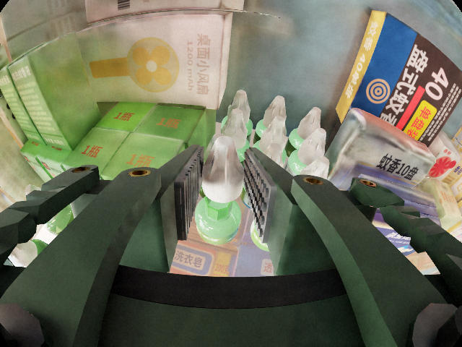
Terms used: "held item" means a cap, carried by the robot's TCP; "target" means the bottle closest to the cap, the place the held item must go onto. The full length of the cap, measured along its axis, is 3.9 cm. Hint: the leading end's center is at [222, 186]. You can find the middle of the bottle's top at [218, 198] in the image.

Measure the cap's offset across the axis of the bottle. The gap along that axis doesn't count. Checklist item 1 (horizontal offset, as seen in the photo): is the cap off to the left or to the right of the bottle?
Right

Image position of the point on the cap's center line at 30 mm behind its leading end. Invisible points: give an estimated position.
[224, 153]

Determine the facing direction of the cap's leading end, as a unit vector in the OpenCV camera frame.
[-0.07, 0.66, 0.74]

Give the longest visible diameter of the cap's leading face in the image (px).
40 px

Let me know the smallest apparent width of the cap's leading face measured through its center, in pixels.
32 px

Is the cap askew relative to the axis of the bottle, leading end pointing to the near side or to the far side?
near side

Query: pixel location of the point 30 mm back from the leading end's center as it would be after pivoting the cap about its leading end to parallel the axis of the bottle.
[224, 155]

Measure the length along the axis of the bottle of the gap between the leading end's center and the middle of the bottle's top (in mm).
16.5 mm

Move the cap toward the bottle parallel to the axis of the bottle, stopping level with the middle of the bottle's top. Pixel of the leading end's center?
[221, 198]

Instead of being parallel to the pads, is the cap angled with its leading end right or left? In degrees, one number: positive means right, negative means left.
0
